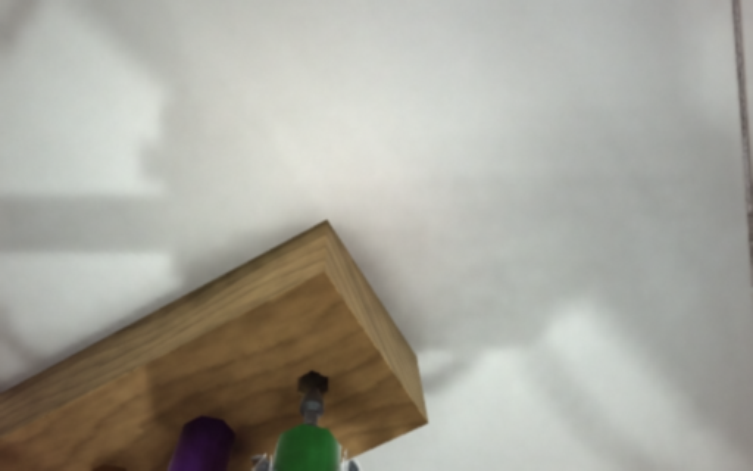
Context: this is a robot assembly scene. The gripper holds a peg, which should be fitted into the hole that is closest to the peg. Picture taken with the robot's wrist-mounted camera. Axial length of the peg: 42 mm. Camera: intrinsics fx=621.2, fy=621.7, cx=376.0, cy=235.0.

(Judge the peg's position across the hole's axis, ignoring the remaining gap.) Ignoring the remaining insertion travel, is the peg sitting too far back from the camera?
No.
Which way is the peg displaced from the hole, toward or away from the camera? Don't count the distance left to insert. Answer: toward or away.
toward
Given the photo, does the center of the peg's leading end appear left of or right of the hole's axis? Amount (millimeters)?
right, 0.2 mm
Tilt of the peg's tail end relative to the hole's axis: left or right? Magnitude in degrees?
left, 1°
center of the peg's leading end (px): (313, 389)
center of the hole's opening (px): (312, 385)
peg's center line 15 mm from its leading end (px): (308, 444)
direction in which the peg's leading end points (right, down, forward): [-0.03, -0.43, 0.90]
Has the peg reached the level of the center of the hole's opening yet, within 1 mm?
no
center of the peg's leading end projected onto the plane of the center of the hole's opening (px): (314, 376)
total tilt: 1°
